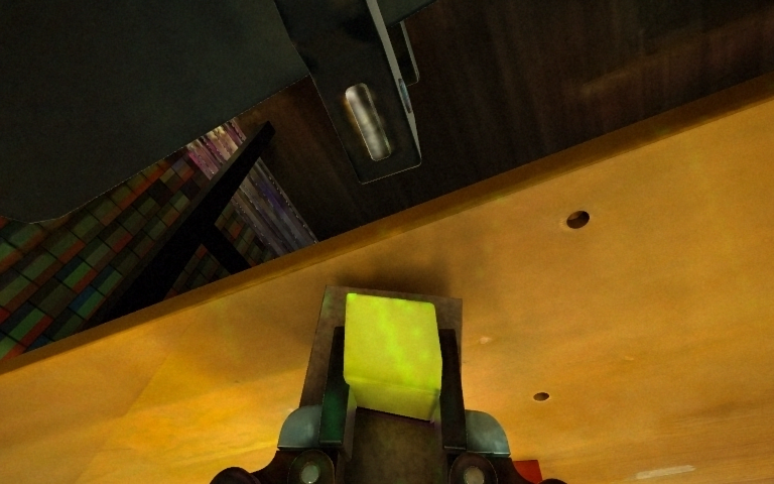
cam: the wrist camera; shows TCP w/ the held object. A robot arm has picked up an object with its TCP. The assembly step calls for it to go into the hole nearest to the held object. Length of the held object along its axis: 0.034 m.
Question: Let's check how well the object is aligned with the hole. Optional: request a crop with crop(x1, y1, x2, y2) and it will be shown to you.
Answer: crop(320, 280, 490, 450)
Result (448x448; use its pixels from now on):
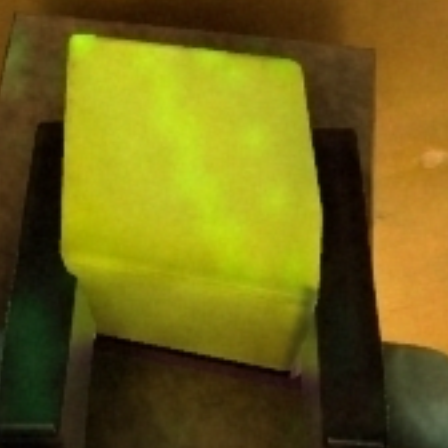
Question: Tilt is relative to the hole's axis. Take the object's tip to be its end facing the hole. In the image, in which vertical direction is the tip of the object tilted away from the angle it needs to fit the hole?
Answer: Down
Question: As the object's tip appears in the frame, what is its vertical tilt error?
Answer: Tip tilted down
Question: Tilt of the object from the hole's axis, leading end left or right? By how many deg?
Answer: right, 1°
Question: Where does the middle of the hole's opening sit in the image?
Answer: (191, 248)
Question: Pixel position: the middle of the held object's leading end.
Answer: (186, 248)
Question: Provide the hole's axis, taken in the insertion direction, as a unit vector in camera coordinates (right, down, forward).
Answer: [0.01, 0.53, 0.85]
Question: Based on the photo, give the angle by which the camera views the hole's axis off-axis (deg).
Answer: 13°
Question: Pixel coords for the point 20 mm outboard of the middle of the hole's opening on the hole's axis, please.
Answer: (192, 210)
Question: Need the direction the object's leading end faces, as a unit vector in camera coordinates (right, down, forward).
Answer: [0.02, 0.59, 0.81]
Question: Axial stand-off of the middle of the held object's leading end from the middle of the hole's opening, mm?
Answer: Unclear when looking along the axis: about 0 to 14 mm. A side view would settle it.
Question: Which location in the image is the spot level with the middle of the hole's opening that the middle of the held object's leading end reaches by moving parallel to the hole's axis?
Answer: (186, 250)
